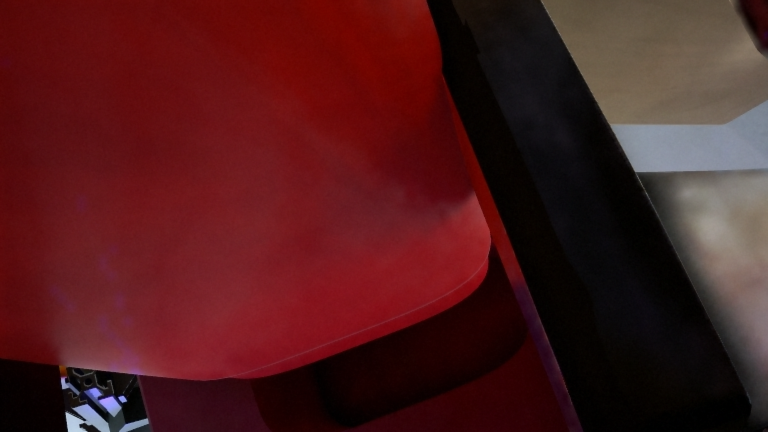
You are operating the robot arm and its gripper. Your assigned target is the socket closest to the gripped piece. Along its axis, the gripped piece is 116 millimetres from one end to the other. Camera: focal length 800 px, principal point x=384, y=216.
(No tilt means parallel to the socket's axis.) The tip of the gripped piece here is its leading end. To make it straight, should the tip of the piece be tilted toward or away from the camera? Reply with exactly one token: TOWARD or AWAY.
TOWARD
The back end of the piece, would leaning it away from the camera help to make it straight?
Yes
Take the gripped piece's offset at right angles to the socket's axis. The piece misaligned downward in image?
No
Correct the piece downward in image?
Yes
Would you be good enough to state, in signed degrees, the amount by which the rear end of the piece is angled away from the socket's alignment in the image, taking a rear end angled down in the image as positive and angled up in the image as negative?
-4°
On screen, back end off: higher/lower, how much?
Higher, 4°
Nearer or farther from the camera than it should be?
farther
